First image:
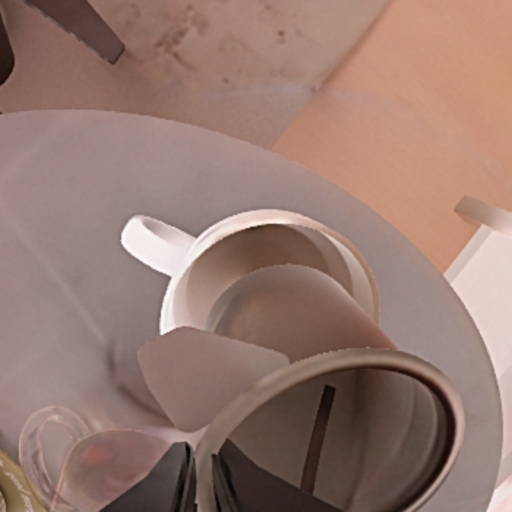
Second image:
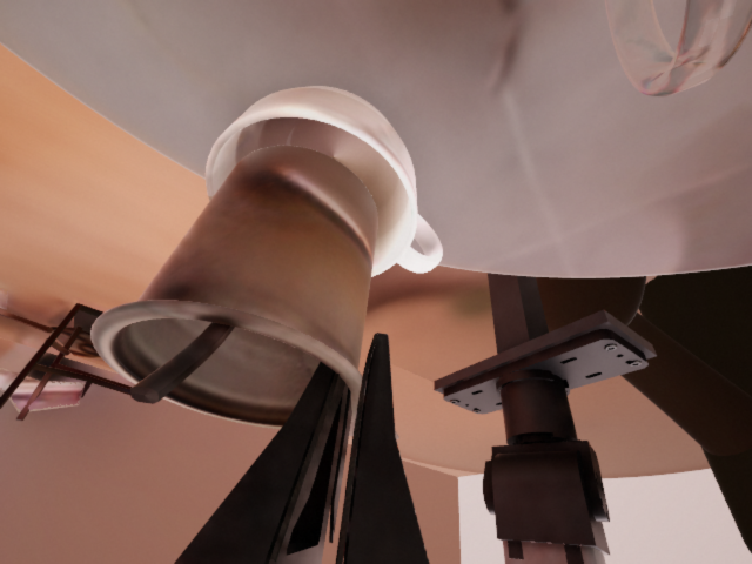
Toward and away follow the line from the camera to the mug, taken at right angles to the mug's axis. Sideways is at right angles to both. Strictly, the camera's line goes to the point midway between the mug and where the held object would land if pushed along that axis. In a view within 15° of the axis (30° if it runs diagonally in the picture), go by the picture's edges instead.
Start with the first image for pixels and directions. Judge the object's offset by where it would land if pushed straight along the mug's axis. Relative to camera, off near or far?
Far
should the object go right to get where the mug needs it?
no
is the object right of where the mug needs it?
yes
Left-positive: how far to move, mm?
1 mm
